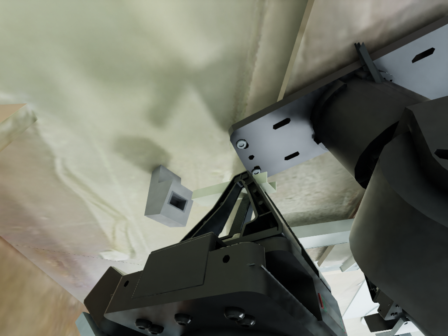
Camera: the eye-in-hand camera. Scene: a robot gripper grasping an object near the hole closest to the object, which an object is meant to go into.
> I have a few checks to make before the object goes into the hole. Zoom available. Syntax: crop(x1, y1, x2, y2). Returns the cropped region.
crop(150, 140, 250, 240)
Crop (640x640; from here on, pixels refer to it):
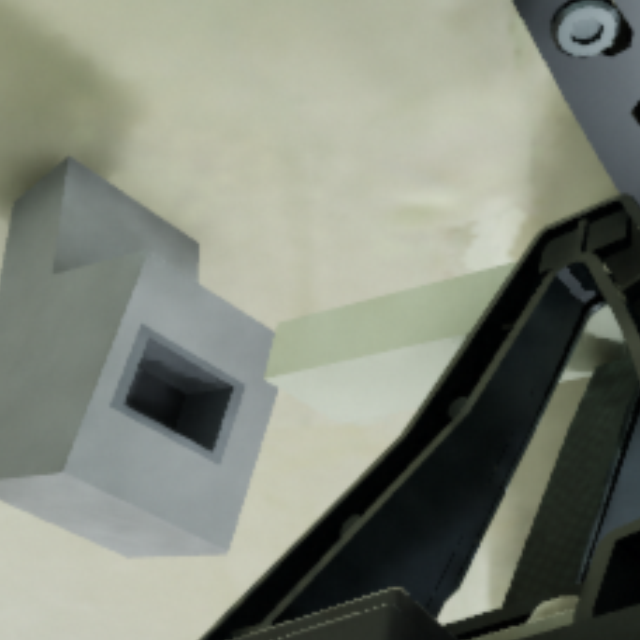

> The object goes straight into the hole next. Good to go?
Not yet. Tilt the object's back end 3° toward the bottom of the picture and 3° to the near side, pivoting on its leading end. Then slide it straight in.

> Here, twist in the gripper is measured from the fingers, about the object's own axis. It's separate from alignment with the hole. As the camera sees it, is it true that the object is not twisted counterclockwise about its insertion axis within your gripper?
No

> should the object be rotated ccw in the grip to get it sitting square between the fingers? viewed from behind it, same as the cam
no

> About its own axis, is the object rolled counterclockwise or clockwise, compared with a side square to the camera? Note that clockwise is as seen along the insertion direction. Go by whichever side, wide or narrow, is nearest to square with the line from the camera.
Clockwise

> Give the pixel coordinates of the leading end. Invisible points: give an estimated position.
(308, 373)

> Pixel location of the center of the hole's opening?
(181, 395)

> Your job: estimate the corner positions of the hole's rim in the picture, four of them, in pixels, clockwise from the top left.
(149, 337), (234, 387), (212, 452), (123, 404)

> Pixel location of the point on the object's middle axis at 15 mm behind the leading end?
(385, 356)

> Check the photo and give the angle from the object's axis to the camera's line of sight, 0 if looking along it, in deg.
47

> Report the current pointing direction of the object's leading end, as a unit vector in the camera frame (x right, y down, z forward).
[-0.79, 0.25, 0.56]

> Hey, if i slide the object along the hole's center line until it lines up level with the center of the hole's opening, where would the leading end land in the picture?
(182, 393)

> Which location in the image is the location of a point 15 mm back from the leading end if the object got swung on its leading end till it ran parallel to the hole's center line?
(382, 362)

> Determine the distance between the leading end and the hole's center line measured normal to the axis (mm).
0.4
